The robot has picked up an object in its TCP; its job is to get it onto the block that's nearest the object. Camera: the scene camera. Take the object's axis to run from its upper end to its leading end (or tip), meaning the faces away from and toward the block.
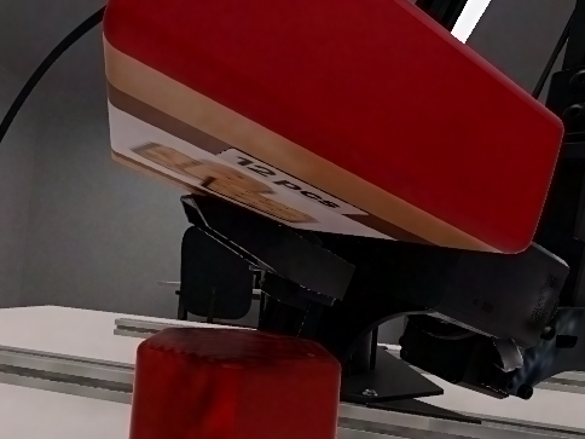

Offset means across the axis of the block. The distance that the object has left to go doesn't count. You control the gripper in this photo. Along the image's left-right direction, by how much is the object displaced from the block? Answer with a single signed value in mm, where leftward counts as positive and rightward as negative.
+2.8 mm

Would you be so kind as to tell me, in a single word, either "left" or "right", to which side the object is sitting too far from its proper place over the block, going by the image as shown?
left

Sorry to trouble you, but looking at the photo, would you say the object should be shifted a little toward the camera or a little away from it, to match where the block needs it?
away

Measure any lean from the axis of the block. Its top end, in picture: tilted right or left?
right

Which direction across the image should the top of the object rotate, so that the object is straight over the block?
Left

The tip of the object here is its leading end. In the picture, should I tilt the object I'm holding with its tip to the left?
No

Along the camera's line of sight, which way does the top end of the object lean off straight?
Toward the camera

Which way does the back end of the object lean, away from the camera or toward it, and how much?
Toward the camera, 4 degrees.

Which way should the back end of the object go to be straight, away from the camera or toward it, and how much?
Away from the camera, 4 degrees.
